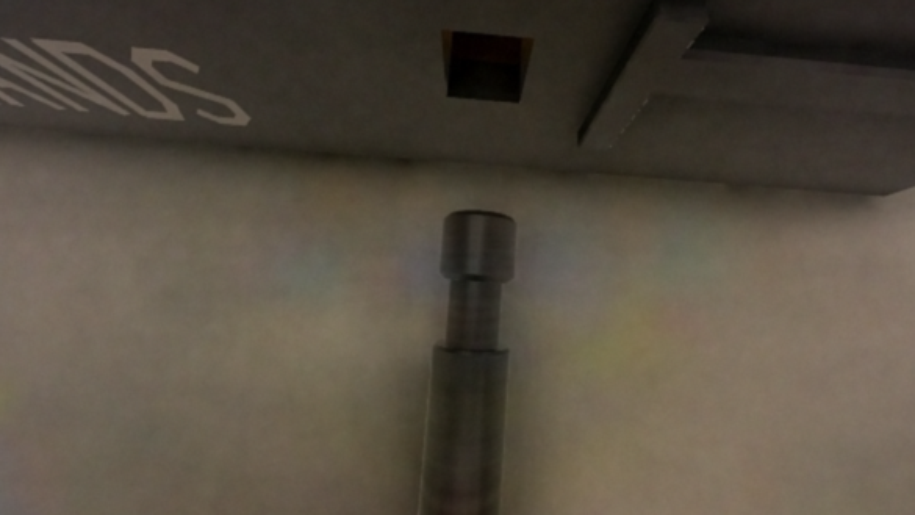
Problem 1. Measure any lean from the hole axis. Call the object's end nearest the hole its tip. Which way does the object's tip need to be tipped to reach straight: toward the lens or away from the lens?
Away from the lens, by 7.5°.
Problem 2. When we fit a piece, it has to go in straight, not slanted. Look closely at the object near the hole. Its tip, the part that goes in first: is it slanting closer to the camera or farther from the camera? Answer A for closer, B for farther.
A
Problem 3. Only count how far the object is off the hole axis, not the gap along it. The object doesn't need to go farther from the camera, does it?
No, it doesn't.
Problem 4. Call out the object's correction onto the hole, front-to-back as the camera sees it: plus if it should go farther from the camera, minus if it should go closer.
-1.5 mm
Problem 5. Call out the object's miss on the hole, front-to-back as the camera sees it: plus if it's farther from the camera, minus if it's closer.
+1.5 mm
